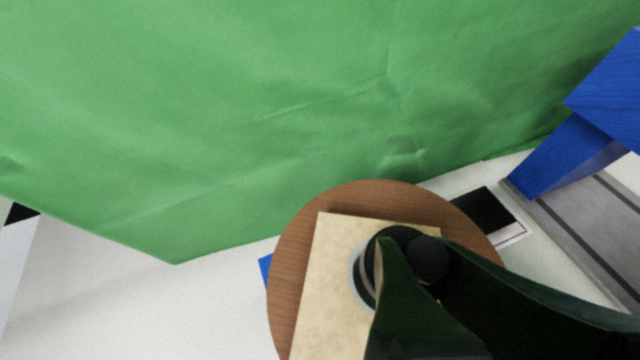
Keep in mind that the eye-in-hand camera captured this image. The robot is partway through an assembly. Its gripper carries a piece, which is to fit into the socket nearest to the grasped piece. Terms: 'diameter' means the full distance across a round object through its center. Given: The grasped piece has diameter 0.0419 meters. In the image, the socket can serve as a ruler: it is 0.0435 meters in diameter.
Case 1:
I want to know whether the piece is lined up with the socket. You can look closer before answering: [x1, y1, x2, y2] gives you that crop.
[300, 190, 470, 360]
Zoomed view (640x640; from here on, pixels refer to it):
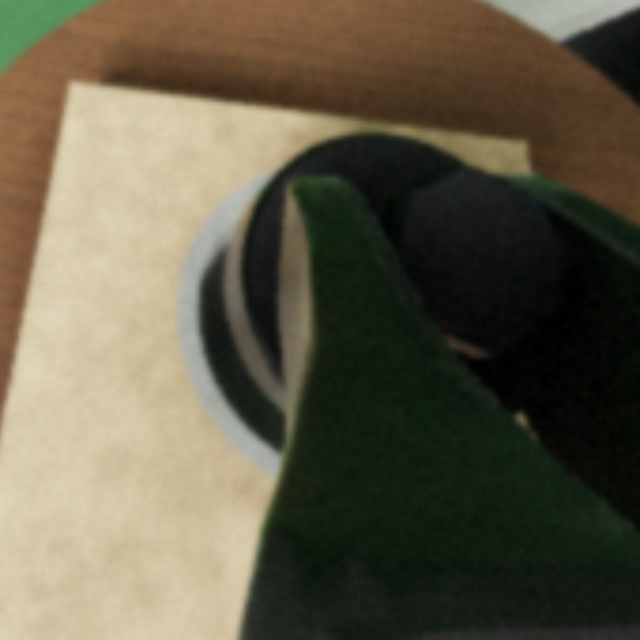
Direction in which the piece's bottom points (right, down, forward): [-0.02, 0.44, 0.90]
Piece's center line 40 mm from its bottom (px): x=470, y=256
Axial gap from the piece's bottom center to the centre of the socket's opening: 6.6 mm
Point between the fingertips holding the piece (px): x=415, y=223
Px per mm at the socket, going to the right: 6.5
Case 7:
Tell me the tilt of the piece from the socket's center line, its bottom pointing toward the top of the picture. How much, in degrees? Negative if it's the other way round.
7
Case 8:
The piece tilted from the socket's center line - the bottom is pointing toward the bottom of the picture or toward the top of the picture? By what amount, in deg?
Up, 7 degrees
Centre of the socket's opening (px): x=338, y=318
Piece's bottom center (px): x=361, y=295
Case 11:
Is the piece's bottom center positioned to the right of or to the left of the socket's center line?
Right
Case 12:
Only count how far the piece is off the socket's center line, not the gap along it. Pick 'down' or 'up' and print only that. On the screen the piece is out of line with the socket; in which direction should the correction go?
down
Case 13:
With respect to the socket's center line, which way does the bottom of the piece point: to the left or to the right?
Left
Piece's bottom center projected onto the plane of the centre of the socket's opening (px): x=353, y=304
